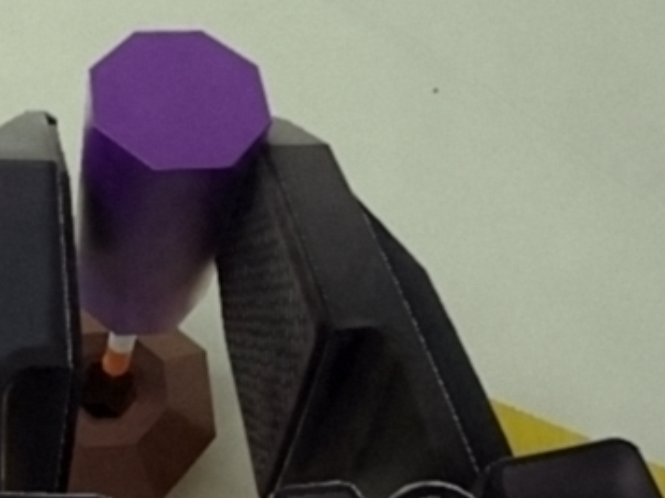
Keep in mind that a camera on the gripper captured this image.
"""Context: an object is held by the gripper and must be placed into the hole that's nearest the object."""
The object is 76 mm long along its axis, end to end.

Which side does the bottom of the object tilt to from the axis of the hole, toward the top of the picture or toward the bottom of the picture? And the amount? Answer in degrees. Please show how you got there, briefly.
Bottom at [114, 367]
50 mm back along its center line: [150, 226]
If it were straight, that would be at [147, 261]
The difference has a component of 35.4 px toward the top of the picture
At about 7.42 px/mm, that's 35.4 / 7.42 = 4.8 mm
Its back end leans asin(4.8 / 50) = 6° that way, so its bottom points toward the bottom of the picture
So: Down, 6 deg
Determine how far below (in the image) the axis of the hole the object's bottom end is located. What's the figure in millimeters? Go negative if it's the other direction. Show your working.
Bottom at [114, 367], hole at [106, 387]
Gap along the axis ≈ 7.4 mm
Pushed straight in, it lands at [111, 377]
Its miss has a component of 10.7 px toward the top of the picture
Scale that way ≈ 5.15 px/mm
Offset = 10.7 / 5.15 = 2.1 mm
So: -2.1
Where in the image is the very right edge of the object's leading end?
[126, 366]
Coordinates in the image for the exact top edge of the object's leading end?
[114, 355]
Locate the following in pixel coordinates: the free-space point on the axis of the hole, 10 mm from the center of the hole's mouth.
[110, 374]
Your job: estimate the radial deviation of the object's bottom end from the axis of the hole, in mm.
2.3 mm
